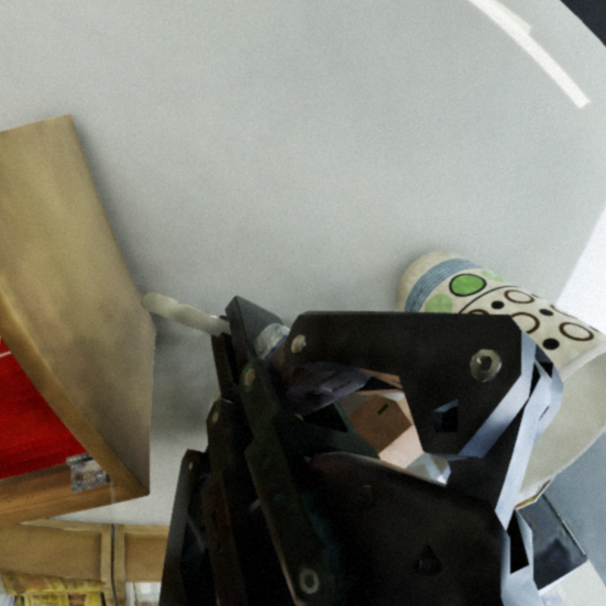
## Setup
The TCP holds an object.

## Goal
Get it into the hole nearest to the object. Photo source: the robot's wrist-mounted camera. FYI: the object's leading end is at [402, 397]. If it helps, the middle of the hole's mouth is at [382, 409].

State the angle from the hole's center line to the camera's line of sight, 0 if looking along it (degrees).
31°

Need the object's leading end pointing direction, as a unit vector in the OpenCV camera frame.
[0.71, 0.30, 0.64]

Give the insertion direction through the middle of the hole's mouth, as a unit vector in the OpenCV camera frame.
[0.64, 0.28, 0.71]

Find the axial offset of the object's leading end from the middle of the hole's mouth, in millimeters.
1 mm

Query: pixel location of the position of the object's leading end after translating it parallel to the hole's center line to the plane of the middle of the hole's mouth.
[403, 397]

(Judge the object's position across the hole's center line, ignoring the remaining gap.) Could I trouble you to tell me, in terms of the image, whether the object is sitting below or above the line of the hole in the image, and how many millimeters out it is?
Above, 10 mm

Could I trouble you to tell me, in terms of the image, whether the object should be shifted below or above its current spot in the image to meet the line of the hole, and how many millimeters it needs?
Below, 10 mm

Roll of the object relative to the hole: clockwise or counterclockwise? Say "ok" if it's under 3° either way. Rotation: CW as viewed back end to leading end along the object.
Counterclockwise

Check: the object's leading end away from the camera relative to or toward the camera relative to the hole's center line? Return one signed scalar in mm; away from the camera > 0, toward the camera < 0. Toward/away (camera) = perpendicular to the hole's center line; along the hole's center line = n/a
-10

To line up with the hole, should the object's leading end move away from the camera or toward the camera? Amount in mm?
Away, 10 mm

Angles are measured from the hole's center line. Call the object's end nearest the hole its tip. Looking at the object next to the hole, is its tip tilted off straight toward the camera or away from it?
Its tip is tilted off toward the camera.

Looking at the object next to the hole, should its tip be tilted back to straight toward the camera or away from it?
Its tip should be tilted back away from the camera.
